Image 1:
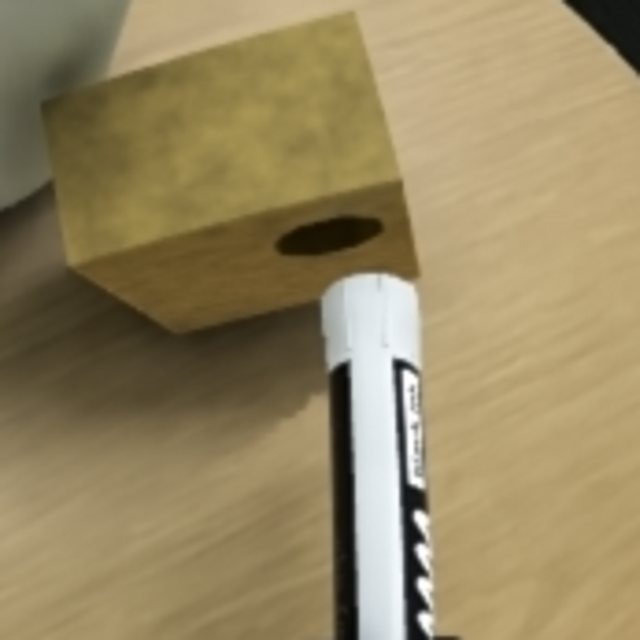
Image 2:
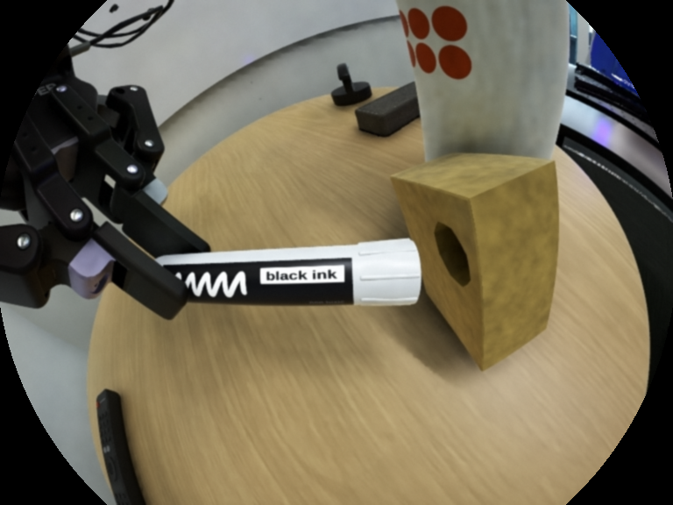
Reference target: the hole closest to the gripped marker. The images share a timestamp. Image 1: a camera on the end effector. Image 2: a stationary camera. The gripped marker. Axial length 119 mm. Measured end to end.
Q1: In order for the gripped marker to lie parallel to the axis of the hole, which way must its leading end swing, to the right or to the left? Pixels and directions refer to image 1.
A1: Left
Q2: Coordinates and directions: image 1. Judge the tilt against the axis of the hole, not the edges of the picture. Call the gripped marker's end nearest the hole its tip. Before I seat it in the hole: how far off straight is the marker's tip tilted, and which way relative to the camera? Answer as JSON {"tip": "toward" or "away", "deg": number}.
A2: {"tip": "away", "deg": 19}
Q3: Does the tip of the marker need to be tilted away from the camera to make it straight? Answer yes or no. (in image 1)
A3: no
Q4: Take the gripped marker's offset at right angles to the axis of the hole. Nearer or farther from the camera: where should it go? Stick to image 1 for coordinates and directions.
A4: farther
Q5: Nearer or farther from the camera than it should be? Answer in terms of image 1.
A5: nearer
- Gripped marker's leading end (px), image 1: (369, 299)
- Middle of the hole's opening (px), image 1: (329, 237)
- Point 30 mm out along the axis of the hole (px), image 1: (360, 375)
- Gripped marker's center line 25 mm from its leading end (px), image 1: (375, 411)
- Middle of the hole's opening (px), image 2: (451, 254)
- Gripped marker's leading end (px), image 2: (412, 271)
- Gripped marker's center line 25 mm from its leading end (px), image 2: (328, 275)
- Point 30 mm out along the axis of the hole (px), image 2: (370, 291)
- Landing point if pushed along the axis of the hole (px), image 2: (457, 250)
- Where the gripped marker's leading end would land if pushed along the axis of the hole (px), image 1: (352, 225)
